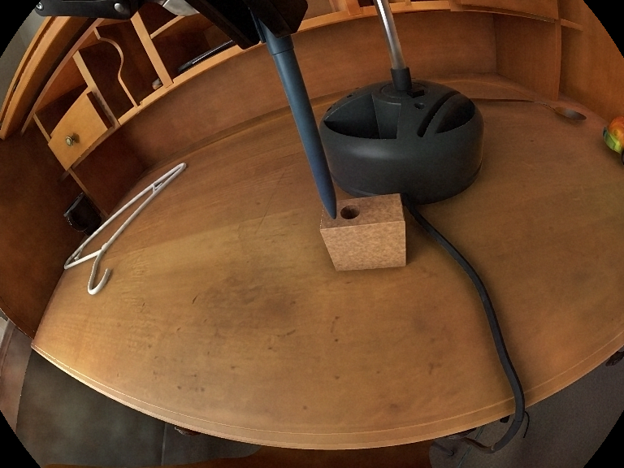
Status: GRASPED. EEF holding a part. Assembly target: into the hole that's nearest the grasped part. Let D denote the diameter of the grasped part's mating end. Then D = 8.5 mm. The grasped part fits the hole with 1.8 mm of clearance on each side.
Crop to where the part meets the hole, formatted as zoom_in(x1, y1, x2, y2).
zoom_in(280, 160, 380, 260)
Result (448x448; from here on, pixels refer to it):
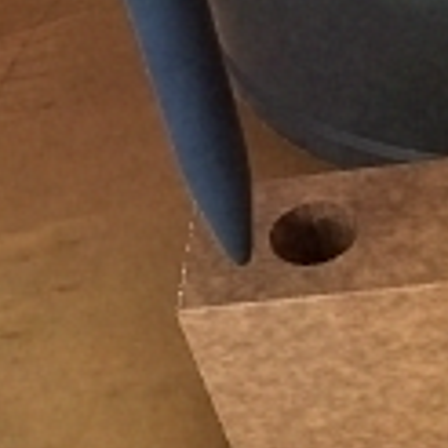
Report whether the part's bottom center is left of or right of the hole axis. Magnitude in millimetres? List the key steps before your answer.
Bottom at [243, 261], hole at [313, 232]
Gap along the axis ≈ 2.9 mm
Pushed straight in, it lands at [248, 277]
Its miss has a component of 75.8 px left
Scale that way ≈ 7.61 px/mm
Offset = 75.8 / 7.61 = 10.0 mm
=> 10.0 mm left
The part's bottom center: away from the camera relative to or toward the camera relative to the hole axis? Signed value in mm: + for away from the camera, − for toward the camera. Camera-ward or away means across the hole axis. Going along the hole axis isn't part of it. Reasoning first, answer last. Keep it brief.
Bottom at [243, 261], hole at [313, 232]
Gap along the axis ≈ 2.9 mm
Pushed straight in, it lands at [248, 277]
Its miss has a component of 24.6 px toward the camera
Scale that way ≈ 5.2 px/mm
Offset = 24.6 / 5.2 = 4.7 mm
=> -4.7
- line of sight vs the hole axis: 48 deg
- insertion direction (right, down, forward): [0.30, 0.65, 0.70]
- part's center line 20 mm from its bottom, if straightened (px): [202, 141]
